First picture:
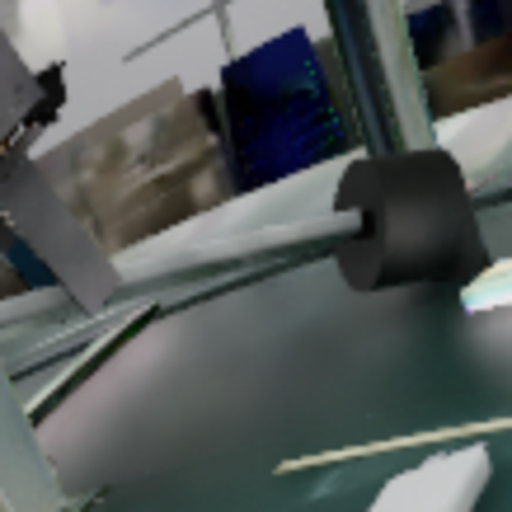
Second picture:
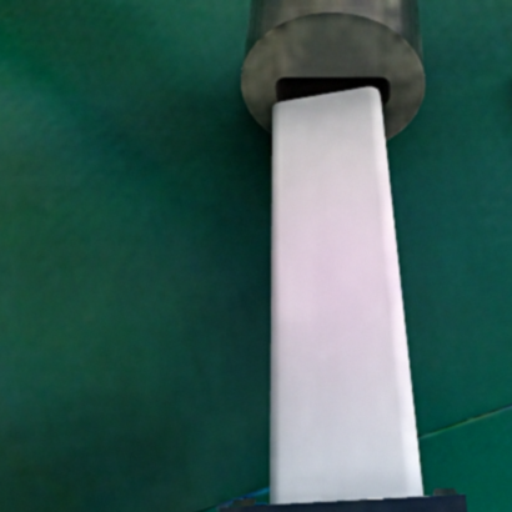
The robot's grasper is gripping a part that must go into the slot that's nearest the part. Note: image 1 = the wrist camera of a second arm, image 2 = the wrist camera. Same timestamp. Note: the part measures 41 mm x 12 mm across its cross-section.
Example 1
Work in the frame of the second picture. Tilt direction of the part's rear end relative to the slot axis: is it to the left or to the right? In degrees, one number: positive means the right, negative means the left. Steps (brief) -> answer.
Leading end at (326, 105)
50 mm back along its center line: (331, 215)
If it were straight, that would be at (323, 213)
The difference has a component of 8.2 px to the right
At about 2.96 px/mm, that's 8.2 / 2.96 = 2.8 mm
Its rear end leans asin(2.8 / 50) = 3° that way, so its leading end points to the left
Answer: 3

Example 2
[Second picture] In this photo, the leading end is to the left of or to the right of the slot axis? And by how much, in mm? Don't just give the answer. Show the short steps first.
Leading end at (326, 105), slot at (333, 92)
Gap along the axis ≈ 7.5 mm
Pushed straight in, it lands at (326, 91)
Its miss has a component of 6.2 px to the left
Scale that way ≈ 2.61 px/mm
Offset = 6.2 / 2.61 = 2.4 mm
Answer: 2.4 mm left

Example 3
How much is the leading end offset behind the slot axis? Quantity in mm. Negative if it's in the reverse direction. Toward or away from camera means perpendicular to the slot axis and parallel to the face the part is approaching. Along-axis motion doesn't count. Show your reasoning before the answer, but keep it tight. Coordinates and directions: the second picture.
The second picture: leading end at (326, 105), slot at (333, 92)
The first picture: leading end at (343, 228), slot at (357, 226)
Let g be the gap along the axis, d the offset away from the second picture's camera, and s the offset to the right in the second picture
s ≈ -2.4 mm
In the second picture it looks 5.0 mm out along the axis: 0.69 g + 0.72 d = 5.0
In the first picture it looks -0.4 mm across the axis (down is positive): 1.0 d + 0.05 s = -0.4
Solving: g = 7.5 mm, d = -0.3 mm
Answer: -0.3

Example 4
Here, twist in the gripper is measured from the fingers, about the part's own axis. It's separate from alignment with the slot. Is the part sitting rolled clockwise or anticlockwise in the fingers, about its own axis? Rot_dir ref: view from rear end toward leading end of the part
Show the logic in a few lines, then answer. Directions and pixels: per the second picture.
Across its leading end, its midline runs from (273, 114) to (380, 96)
Square in the fingers, that would run from (272, 108) to (380, 103)
So it's rolled about 10° anticlockwise
Answer: Anticlockwise

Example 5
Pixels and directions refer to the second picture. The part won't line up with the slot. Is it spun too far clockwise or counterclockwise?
It's spun 10° too far counterclockwise.

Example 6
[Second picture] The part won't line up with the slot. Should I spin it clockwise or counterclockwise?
Spin it 10° clockwise.

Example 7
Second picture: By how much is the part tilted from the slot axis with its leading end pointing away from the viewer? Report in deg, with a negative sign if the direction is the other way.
-1

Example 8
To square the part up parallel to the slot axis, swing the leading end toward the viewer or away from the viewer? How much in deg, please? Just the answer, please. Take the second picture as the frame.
1° away
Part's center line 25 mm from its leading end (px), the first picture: (304, 237)
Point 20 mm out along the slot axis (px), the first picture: (325, 232)
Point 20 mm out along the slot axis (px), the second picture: (332, 131)
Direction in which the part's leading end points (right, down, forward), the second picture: [-0.05, -0.87, 0.49]
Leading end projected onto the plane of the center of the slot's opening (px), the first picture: (355, 225)

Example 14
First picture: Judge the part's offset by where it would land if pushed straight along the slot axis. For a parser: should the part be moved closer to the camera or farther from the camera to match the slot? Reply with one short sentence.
It should be moved closer to the camera.

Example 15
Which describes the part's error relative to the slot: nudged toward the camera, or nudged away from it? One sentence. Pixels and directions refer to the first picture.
It's nudged away from the camera.
